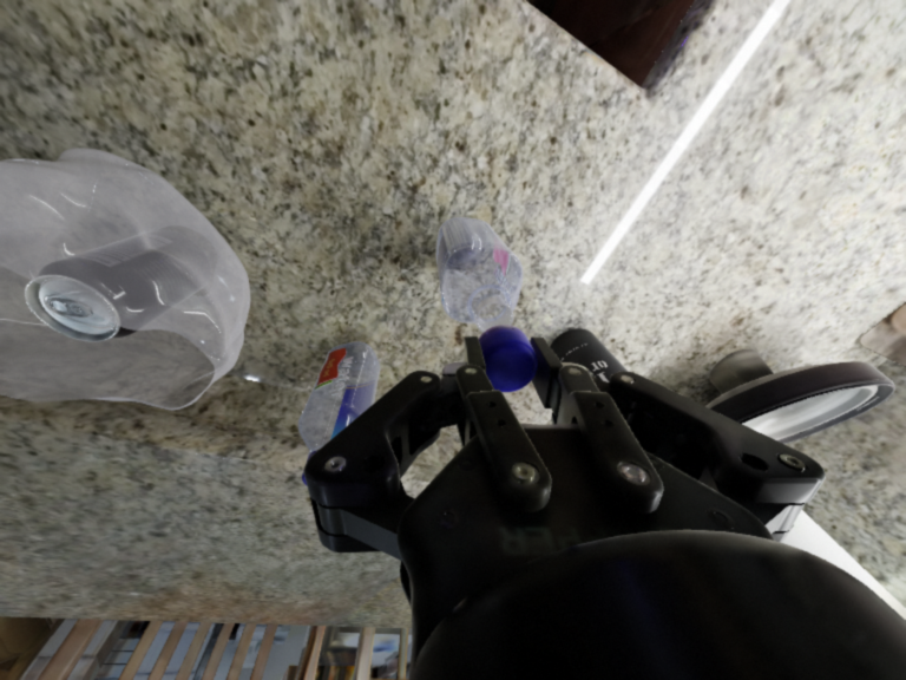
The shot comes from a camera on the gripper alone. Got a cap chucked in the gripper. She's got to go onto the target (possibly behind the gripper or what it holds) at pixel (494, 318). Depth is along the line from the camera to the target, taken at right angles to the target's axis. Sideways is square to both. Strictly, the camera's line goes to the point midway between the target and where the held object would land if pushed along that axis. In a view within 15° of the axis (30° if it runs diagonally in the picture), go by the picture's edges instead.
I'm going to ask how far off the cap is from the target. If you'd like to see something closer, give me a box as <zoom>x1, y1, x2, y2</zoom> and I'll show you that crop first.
<zoom>440, 270, 570, 400</zoom>
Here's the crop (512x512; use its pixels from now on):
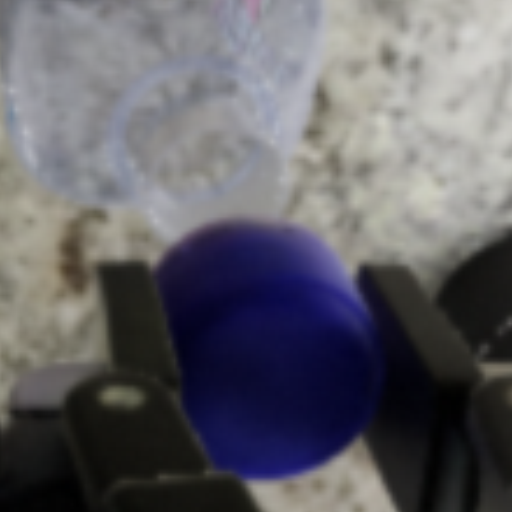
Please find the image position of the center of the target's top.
(215, 189)
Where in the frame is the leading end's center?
(244, 314)
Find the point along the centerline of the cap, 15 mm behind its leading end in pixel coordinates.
(262, 365)
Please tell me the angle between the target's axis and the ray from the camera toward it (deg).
31
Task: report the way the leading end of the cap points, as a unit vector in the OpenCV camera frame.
[-0.01, -0.41, 0.91]
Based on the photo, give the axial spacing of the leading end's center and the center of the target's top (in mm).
35.5
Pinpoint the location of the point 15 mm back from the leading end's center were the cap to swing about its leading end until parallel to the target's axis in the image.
(270, 378)
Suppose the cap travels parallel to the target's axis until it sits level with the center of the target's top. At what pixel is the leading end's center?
(195, 195)
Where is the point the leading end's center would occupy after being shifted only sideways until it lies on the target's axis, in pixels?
(267, 308)
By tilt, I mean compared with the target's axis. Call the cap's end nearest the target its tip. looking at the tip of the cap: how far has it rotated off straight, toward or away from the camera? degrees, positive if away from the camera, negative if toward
+9°
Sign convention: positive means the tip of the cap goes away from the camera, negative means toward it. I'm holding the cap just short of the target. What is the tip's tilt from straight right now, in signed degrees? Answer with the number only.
9
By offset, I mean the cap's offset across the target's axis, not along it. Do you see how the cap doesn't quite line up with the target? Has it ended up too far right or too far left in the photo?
It's ended up too far left.
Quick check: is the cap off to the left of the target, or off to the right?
It's off to the left.
